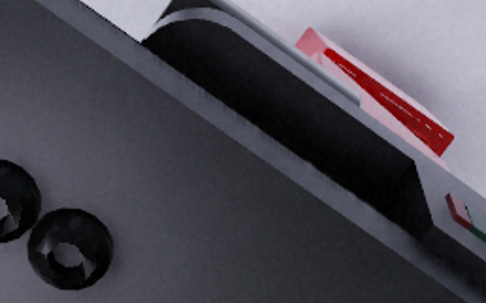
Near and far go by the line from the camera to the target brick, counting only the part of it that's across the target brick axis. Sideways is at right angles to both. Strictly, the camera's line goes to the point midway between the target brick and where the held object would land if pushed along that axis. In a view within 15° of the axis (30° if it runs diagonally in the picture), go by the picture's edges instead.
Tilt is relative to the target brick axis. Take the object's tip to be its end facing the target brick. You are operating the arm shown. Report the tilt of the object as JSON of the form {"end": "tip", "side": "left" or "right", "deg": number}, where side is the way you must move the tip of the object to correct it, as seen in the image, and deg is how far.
{"end": "tip", "side": "left", "deg": 9}

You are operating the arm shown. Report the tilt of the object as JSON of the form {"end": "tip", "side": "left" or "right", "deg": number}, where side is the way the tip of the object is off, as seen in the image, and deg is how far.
{"end": "tip", "side": "right", "deg": 9}

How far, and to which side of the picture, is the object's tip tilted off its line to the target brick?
9° to the right

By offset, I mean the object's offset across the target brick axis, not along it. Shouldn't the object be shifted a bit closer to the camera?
No

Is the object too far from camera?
No

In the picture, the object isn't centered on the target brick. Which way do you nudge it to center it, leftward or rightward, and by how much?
Rightward, 4.2 mm

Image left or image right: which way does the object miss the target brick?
Image left

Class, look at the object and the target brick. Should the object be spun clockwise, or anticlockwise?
anticlockwise
